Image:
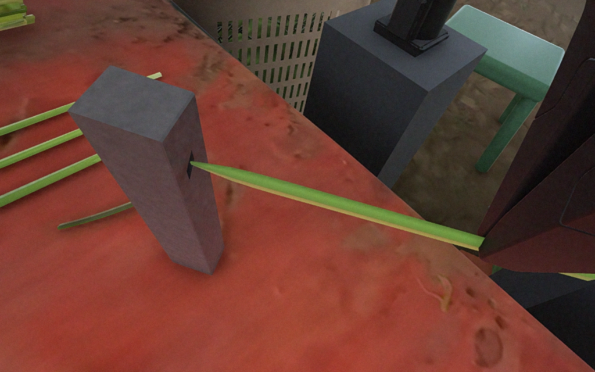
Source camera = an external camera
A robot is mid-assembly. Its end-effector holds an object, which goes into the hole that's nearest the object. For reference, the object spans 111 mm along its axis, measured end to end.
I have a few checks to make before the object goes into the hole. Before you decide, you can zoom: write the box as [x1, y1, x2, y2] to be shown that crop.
[140, 100, 270, 230]
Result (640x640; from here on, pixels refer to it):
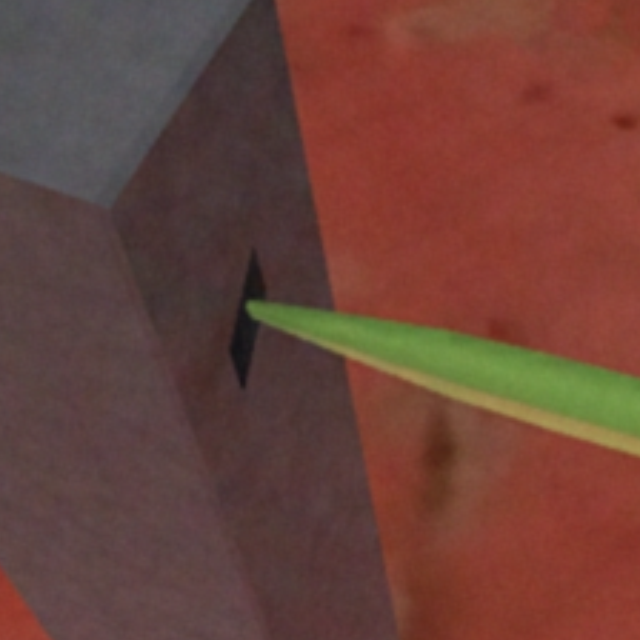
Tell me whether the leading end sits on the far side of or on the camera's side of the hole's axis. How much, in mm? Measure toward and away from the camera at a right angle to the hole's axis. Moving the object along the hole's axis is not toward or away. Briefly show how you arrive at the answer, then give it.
Leading end at (245, 307), hole at (248, 321)
Gap along the axis ≈ 0.4 mm
Pushed straight in, it lands at (238, 304)
Its miss has a component of 14.6 px towards the camera
Scale that way ≈ 6.42 px/mm
Offset = 14.6 / 6.42 = 2.3 mm
Final answer: Camera's side, 2.3 mm
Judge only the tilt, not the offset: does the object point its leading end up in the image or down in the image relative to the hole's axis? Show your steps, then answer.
Leading end at (245, 307)
20 mm back along its center line: (573, 399)
If it were straight, that would be at (572, 415)
The difference has a component of 15.7 px up in the image
At about 17.55 px/mm, that's 15.7 / 17.55 = 0.9 mm
Its back end leans asin(0.9 / 20) = 3° that way, so its leading end points down in the image
Final answer: Down
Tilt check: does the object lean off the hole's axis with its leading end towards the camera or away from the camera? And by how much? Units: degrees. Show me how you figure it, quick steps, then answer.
Leading end at (245, 307)
20 mm back along its center line: (573, 399)
If it were straight, that would be at (572, 415)
The difference has a component of 3.5 px towards the camera
At about 2.81 px/mm, that's 3.5 / 2.81 = 1.2 mm
Its back end leans asin(1.2 / 20) = 3° that way, so its leading end points away from the camera
Final answer: Away, 3 degrees
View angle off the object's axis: 66 degrees
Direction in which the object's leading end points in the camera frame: [-0.96, -0.27, 0.10]
